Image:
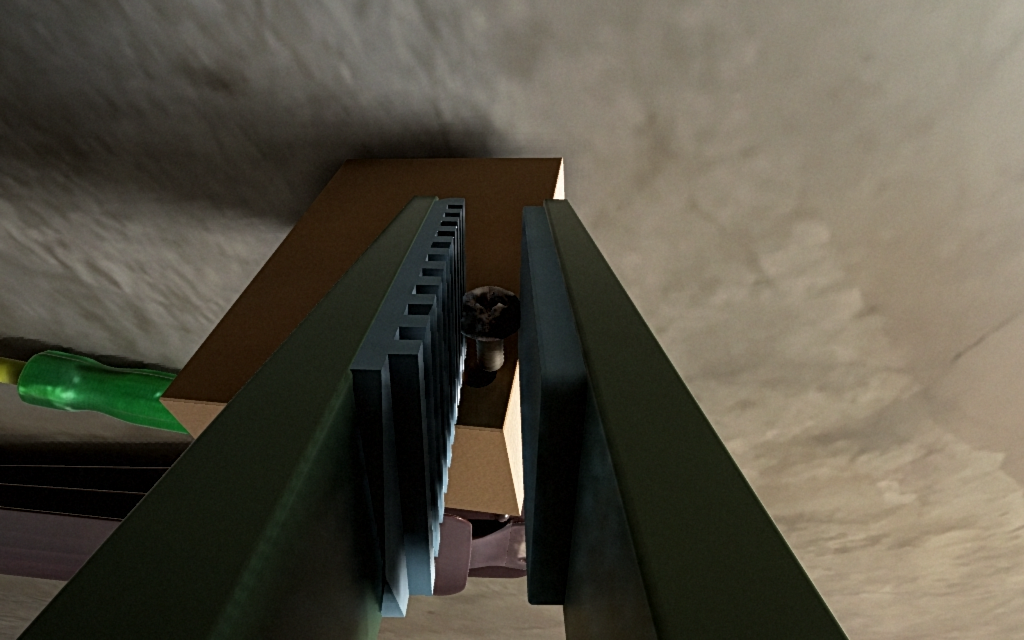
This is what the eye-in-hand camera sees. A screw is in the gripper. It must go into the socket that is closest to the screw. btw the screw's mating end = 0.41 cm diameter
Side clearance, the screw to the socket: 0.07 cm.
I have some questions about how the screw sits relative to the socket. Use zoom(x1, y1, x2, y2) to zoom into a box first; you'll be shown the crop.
zoom(430, 290, 560, 420)
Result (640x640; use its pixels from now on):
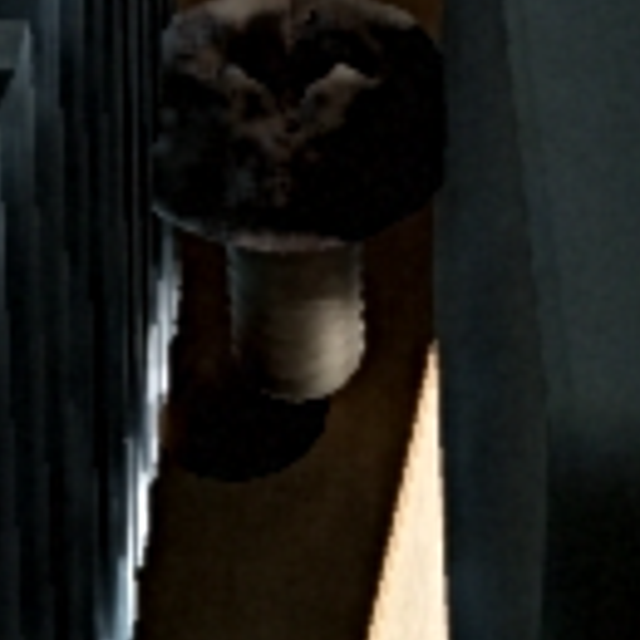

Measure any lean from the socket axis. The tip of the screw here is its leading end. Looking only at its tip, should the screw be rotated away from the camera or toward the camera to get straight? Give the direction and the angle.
Toward the camera, 2°

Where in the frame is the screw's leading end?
[298, 356]

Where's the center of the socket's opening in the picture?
[243, 412]

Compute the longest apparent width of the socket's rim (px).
174 px

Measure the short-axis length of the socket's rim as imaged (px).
131 px

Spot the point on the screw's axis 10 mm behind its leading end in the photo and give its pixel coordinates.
[290, 138]

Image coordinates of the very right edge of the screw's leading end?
[362, 347]

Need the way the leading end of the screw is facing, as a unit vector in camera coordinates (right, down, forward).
[-0.01, 0.70, 0.71]

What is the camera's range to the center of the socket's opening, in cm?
8.6 cm

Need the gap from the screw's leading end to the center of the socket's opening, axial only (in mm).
1.8 mm

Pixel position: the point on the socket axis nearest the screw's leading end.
[235, 377]

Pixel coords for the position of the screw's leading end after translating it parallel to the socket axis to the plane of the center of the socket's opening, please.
[305, 391]
